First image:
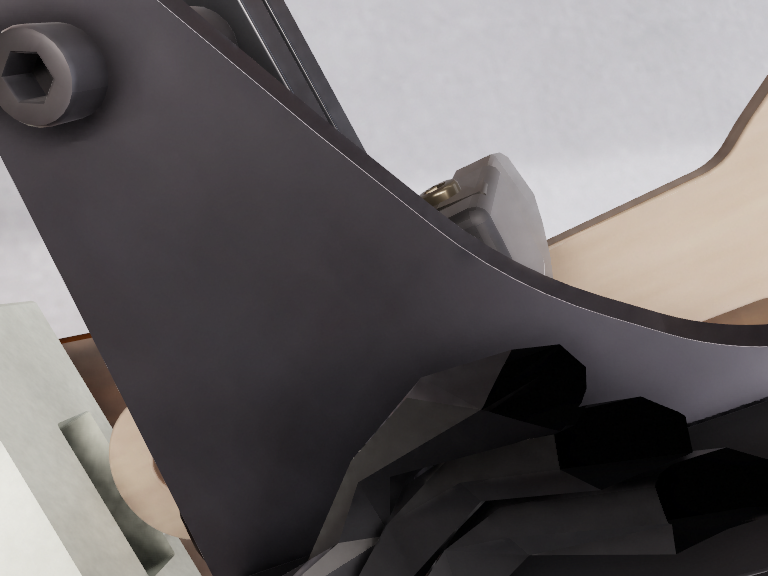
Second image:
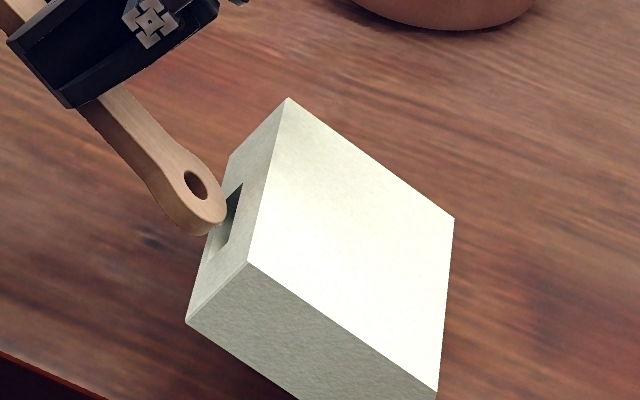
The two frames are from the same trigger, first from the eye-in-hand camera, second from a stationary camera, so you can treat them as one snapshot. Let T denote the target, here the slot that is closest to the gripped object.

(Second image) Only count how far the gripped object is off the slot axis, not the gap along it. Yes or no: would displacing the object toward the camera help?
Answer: Yes

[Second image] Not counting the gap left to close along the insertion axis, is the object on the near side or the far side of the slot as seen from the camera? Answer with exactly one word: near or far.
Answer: far

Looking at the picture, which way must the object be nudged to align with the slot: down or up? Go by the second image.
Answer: Up

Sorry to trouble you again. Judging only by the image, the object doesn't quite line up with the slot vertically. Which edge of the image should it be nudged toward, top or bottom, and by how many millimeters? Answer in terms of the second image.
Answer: Top, 1.5 mm

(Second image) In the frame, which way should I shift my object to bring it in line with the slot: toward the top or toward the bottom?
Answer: top

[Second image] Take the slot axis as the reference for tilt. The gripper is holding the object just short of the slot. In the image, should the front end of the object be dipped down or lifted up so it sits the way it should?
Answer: up
